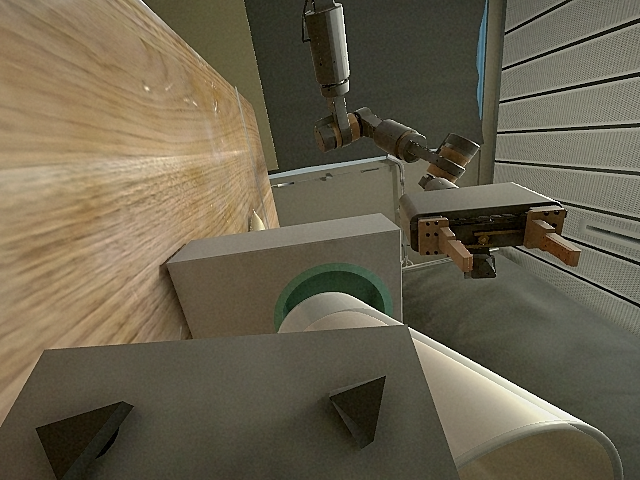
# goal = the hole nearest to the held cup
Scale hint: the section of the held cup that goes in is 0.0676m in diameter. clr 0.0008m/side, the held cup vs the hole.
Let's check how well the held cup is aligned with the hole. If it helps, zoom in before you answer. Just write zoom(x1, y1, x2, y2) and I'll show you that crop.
zoom(210, 210, 430, 430)
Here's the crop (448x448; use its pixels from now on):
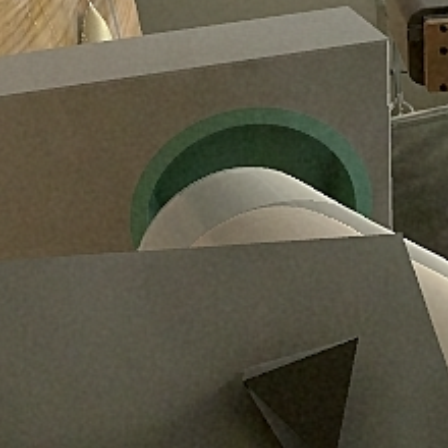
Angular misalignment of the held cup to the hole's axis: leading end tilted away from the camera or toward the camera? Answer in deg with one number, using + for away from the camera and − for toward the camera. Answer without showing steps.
5
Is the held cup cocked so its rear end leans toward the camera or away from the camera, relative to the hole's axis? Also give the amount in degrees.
toward, 5 degrees
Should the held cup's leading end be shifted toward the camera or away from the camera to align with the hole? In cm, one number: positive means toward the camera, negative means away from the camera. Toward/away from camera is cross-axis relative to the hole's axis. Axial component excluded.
-0.30
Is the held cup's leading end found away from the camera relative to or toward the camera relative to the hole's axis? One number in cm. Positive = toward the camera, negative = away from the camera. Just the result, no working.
0.30
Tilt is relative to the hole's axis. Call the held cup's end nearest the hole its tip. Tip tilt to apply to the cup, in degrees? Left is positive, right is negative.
-13°
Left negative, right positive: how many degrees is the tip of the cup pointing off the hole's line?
-13°
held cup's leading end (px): (234,260)
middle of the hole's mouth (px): (253,218)
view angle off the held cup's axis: 37 degrees
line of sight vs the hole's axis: 37 degrees
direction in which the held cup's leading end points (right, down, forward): [-0.30, -0.21, 0.93]
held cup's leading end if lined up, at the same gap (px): (263,263)
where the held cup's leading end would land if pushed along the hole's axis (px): (227,215)
